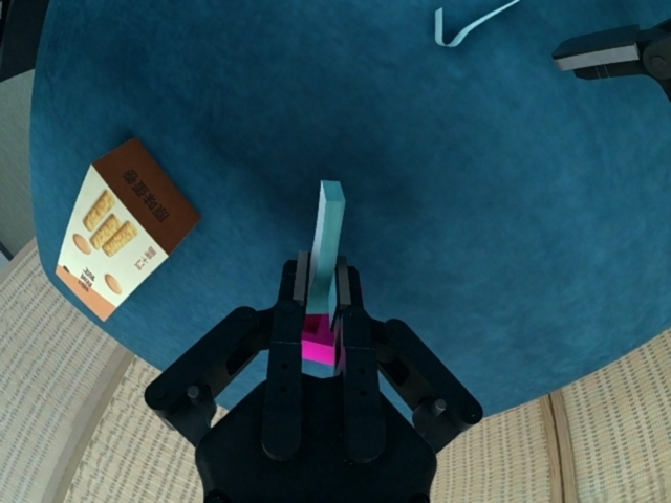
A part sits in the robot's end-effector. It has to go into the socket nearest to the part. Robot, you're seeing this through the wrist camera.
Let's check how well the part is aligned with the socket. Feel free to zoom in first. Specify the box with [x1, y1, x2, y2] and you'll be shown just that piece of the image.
[220, 190, 440, 410]
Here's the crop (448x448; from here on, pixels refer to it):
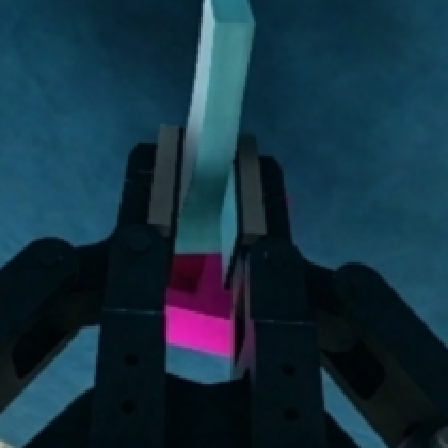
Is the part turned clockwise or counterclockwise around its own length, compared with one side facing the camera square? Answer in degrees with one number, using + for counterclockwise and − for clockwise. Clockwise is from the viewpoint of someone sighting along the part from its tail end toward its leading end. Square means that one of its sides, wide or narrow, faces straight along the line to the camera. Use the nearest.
10
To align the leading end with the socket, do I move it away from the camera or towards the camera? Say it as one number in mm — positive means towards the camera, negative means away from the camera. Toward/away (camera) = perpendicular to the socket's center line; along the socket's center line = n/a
-9.3
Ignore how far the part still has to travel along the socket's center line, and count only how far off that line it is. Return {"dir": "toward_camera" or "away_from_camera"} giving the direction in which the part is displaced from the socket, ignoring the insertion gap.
{"dir": "toward_camera"}
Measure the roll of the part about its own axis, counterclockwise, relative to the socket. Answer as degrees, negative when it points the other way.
18
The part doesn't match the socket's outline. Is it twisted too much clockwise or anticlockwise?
anticlockwise
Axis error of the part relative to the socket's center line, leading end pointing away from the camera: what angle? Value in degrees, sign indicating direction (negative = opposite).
-1
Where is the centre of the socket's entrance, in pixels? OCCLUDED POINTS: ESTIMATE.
(178, 266)
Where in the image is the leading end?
(190, 228)
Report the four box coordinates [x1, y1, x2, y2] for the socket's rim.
[146, 239, 208, 295]
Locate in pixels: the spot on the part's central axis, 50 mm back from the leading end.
(208, 94)
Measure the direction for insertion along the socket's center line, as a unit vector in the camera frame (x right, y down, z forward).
[-0.13, 0.76, 0.64]
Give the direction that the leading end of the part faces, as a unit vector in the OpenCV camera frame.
[-0.14, 0.76, 0.63]
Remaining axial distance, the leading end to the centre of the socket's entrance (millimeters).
32.4 mm
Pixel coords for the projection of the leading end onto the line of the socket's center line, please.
(184, 204)
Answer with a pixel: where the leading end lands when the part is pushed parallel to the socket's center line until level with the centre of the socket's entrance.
(183, 289)
